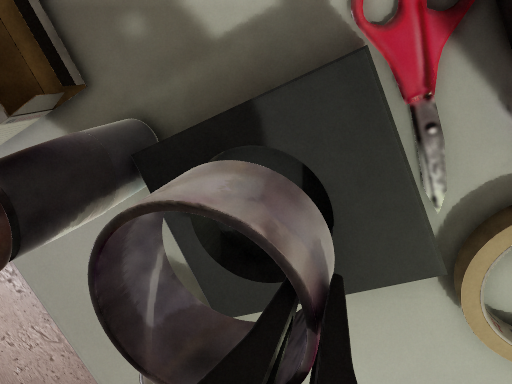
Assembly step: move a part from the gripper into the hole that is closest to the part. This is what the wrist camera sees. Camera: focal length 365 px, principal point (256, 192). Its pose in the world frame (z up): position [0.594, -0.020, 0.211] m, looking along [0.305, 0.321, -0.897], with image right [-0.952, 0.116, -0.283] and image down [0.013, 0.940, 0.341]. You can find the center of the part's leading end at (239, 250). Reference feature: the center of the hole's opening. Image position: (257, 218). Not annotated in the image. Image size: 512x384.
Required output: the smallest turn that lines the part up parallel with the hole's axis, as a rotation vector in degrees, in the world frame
[1, -1, 0]
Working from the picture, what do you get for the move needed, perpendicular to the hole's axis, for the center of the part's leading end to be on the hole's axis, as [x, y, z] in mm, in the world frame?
[5.5, 5.2, 0.0]
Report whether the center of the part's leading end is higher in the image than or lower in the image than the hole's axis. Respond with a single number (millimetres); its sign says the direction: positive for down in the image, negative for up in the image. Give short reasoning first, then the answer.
Leading end at (239, 250), hole at (257, 218)
Gap along the axis ≈ 44.5 mm
Pushed straight in, it lands at (266, 209)
Its miss has a component of 9.9 px up in the image
Scale that way ≈ 1.7 px/mm
Offset = 9.9 / 1.7 = 5.8 mm
So: -5.8
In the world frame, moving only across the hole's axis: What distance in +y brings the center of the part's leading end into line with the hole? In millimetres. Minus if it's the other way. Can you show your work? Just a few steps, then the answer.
Move right ≈ -4.8 mm, along [-0.99, 0.12, 0.00]
Move down in the image ≈ 5.8 mm, along [0.12, 0.99, 0.00]
y: -4.8 × 0.12 + 5.8 × 0.99 = 5.2 mm
So: +5.2
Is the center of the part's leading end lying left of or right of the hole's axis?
right
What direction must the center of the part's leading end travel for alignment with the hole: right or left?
left
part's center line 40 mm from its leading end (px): (198, 310)
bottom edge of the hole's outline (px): (257, 282)
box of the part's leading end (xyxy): [155, 159, 334, 327]
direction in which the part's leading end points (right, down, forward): [0.29, -0.35, 0.89]
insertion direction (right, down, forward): [0.28, -0.34, 0.90]
